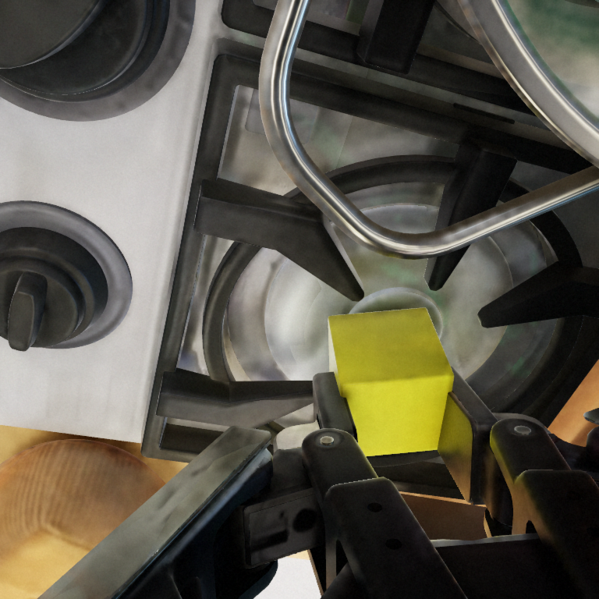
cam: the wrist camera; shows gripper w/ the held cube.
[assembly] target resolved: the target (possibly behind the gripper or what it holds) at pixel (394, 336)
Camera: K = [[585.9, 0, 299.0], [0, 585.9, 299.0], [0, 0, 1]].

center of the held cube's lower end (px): [375, 348]
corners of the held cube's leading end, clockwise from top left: [327, 314], [426, 306], [419, 378], [329, 386]
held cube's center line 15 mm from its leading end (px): [385, 382]
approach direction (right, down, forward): [-0.07, -0.57, 0.82]
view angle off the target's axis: 40.5 deg
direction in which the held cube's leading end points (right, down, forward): [-0.07, -0.59, 0.80]
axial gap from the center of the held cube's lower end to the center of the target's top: 0.9 mm
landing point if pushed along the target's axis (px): [375, 346]
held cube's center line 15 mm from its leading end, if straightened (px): [385, 381]
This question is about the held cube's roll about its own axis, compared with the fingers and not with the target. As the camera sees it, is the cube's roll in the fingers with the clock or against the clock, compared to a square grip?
against the clock
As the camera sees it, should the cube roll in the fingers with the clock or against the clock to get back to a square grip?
with the clock
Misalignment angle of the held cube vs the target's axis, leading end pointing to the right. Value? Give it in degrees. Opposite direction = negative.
0.4
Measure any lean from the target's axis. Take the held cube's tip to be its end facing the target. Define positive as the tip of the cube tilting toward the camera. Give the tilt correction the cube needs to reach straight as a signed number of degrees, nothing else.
-1.6
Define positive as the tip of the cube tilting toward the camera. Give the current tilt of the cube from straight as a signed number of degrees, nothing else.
1.6
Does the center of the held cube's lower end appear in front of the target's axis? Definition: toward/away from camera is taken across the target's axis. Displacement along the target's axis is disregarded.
no
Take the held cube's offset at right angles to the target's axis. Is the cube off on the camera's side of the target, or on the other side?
the other side
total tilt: 1.6 deg
